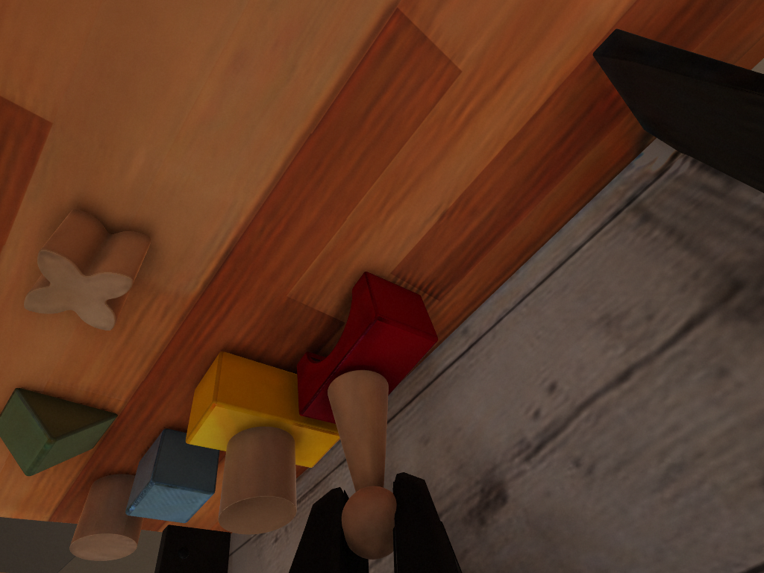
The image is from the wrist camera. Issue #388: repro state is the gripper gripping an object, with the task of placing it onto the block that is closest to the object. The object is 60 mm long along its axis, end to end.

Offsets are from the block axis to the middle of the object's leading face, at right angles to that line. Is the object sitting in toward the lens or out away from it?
out
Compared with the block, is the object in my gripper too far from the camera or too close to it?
It's too far from the camera.
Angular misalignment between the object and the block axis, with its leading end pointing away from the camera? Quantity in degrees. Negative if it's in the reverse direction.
-1.3
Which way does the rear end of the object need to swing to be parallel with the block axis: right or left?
Right
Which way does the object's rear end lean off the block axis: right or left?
Left
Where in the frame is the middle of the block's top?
[366, 380]
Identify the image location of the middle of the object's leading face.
[358, 389]
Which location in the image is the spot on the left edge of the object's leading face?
[328, 394]
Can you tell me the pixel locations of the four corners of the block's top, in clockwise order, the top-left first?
[377, 316], [440, 341], [358, 430], [297, 416]
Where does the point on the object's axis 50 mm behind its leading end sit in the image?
[373, 520]
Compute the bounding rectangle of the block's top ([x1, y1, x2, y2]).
[297, 316, 440, 430]
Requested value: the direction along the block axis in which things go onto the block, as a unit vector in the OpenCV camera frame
[-0.19, -0.60, 0.78]
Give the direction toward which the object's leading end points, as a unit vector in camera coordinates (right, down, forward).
[-0.14, -0.63, 0.76]
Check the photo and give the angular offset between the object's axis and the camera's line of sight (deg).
52.9°
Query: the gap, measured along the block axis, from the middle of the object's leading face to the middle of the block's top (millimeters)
2.3 mm
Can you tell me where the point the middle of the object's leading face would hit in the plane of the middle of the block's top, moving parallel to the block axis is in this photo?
[357, 384]
